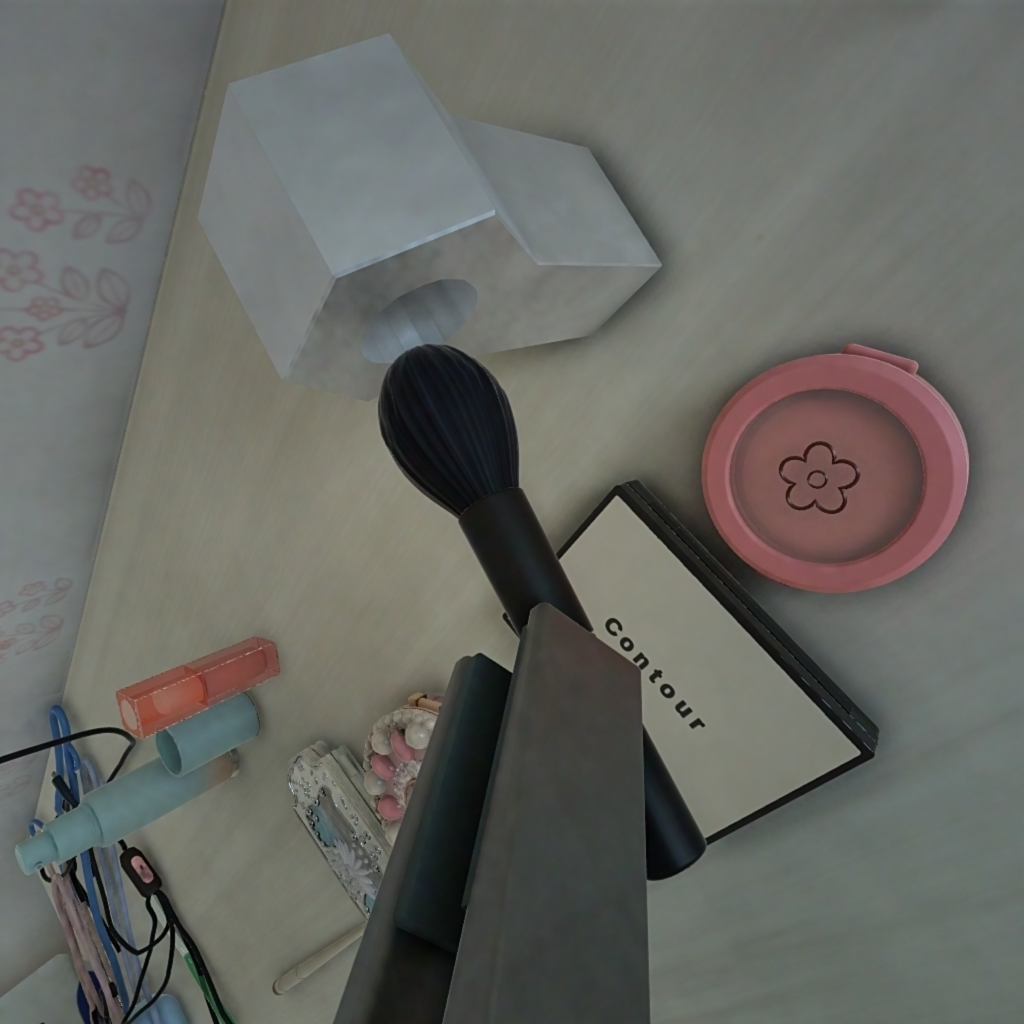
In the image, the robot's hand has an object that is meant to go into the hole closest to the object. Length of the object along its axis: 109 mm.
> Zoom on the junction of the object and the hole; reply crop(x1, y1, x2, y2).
crop(170, 190, 650, 670)
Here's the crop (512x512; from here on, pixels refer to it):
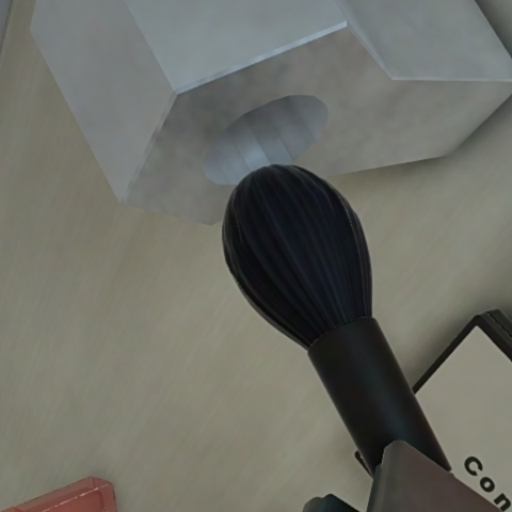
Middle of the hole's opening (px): (267, 142)
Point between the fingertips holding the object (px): (400, 509)
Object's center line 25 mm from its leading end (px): (312, 280)
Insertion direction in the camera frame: [-0.48, -0.86, 0.14]
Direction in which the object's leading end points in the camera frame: [-0.45, -0.85, 0.28]
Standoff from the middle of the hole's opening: 4.9 mm
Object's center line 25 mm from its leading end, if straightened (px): (317, 283)
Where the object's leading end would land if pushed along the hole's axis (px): (248, 159)

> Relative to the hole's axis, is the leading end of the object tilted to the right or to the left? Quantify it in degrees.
1 degree right

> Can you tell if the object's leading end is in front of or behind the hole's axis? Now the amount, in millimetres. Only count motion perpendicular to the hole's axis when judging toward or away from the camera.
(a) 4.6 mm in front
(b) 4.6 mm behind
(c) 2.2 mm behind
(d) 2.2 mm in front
c

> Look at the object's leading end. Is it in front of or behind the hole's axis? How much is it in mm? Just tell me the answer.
2.2 mm behind

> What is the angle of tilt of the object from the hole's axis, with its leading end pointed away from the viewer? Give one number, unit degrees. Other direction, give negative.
+8
